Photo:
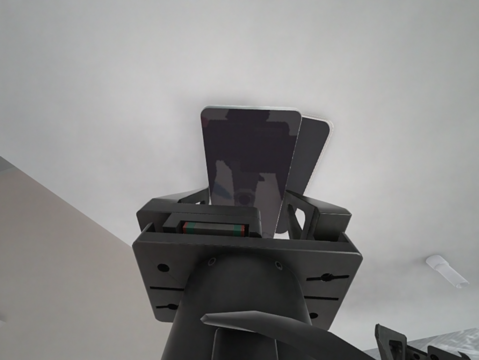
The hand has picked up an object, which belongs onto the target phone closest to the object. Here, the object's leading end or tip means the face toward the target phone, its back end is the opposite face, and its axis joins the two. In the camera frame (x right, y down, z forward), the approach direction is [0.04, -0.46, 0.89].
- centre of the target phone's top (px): (275, 183)
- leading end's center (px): (246, 190)
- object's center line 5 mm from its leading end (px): (246, 193)
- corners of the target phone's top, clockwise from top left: (260, 107), (334, 122), (286, 235), (233, 226)
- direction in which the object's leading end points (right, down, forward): [0.05, -0.60, 0.80]
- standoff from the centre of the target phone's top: 18 mm
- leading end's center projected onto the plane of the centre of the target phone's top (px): (246, 182)
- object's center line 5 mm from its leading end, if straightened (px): (246, 193)
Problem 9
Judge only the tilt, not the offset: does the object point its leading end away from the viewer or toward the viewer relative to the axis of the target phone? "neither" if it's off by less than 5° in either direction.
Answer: toward
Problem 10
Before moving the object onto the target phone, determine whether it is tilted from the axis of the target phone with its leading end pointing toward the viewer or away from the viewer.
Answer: toward
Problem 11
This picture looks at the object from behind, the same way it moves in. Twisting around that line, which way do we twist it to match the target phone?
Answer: Clockwise.
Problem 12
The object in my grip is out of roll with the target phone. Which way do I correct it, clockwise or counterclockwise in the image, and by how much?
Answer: Clockwise, by 9°.
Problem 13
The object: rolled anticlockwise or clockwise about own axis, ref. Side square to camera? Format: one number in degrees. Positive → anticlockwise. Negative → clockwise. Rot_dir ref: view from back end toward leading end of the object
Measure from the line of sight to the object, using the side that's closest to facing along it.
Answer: -1
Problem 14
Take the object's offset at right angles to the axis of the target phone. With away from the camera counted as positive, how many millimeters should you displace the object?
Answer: 7 mm
